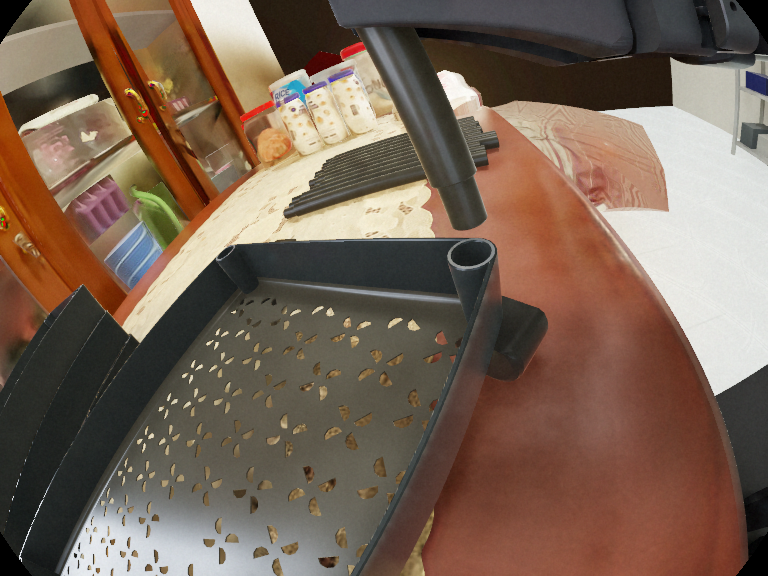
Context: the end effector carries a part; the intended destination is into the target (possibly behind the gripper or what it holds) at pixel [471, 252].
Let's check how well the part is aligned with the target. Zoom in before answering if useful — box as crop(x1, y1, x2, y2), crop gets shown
crop(330, 100, 530, 300)
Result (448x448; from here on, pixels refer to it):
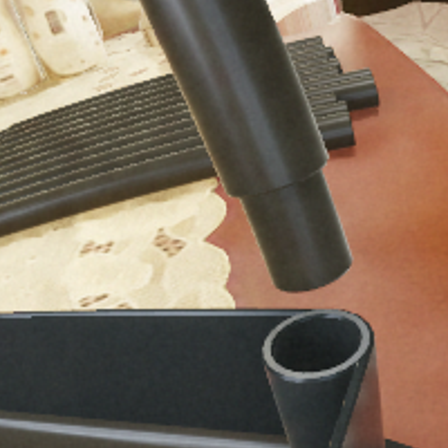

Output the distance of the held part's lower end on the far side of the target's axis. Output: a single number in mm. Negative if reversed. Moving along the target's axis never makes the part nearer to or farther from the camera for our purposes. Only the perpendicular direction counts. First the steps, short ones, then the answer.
Leading end at (313, 273), target at (315, 342)
Gap along the axis ≈ 7.0 mm
Pushed straight in, it lands at (321, 308)
Its miss has a component of 31.5 px farther from the camera
Scale that way ≈ 3.65 px/mm
Offset = 31.5 / 3.65 = 8.6 mm
=> 8.6

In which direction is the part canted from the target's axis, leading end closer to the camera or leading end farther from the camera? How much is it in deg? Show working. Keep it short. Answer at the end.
If it were straight, the part would be seen about 58° from end-on
It's seen about 68° from end-on
Its tail end leans 68 - 58 = 10° farther from the camera, so its leading end points closer to the camera
=> Closer, 10 deg

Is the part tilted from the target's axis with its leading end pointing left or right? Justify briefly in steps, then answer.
Leading end at (313, 273)
30 mm back along its center line: (245, 97)
If it were straight, that would be at (268, 98)
The difference has a component of 21.4 px left
At about 6.92 px/mm, that's 21.4 / 6.92 = 3.1 mm
Its tail end leans asin(3.1 / 30) = 6° that way, so its leading end points right
=> Right

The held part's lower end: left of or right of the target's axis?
Right

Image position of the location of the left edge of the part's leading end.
(274, 286)

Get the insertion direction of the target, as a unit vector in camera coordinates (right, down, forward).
[0.34, 0.71, 0.62]

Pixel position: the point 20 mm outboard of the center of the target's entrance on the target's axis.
(289, 231)

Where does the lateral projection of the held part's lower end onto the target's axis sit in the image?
(307, 305)
